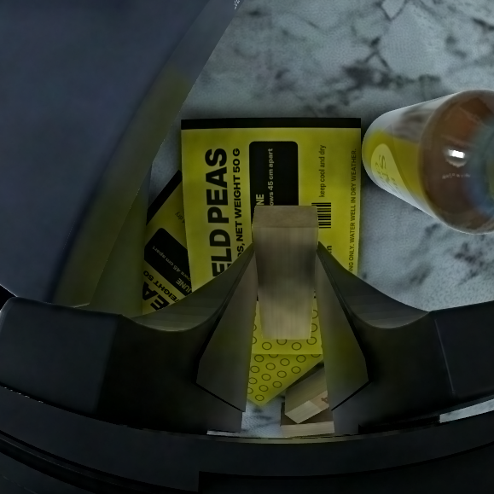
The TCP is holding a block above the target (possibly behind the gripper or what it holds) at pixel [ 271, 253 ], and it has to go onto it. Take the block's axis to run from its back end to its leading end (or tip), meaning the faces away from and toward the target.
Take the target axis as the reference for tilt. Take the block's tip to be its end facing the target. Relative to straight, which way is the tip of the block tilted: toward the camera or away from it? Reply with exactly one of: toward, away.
toward
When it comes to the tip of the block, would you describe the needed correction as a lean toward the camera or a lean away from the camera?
Away
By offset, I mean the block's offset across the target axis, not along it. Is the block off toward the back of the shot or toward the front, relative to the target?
Toward the front
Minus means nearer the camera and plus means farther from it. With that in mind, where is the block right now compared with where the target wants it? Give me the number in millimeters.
-6.5 mm
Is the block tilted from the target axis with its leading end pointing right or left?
Left
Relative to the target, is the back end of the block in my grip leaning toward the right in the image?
Yes
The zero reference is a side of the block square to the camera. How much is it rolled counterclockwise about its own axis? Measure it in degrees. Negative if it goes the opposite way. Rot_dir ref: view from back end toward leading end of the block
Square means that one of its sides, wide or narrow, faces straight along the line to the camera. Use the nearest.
1
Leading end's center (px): (286, 270)
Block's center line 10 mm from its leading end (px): (285, 285)
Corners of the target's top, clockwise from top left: (180, 129), (361, 125), (351, 353), (199, 351)
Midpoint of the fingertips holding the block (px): (283, 248)
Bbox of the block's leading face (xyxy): [254, 204, 316, 317]
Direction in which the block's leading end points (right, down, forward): [0.02, -0.50, 0.87]
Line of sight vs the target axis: 20 degrees
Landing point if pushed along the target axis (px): (287, 245)
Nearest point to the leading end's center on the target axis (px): (266, 280)
